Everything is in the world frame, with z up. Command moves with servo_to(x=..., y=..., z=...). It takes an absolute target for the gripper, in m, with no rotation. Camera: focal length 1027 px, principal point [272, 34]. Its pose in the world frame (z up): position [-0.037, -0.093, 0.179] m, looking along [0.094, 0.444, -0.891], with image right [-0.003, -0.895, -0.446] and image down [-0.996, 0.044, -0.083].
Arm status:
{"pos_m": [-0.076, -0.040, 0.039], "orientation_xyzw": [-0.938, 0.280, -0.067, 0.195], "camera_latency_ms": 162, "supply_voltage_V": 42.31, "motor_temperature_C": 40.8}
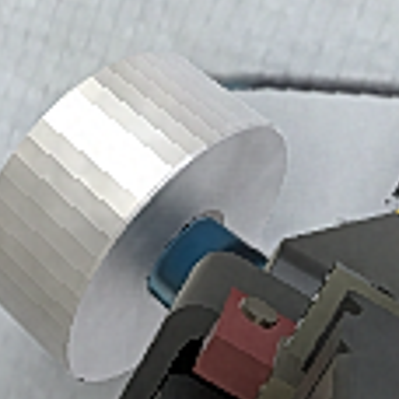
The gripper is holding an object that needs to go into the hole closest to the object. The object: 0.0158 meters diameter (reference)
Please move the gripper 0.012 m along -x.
servo_to(x=-0.088, y=-0.040, z=0.039)

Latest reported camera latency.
162 ms
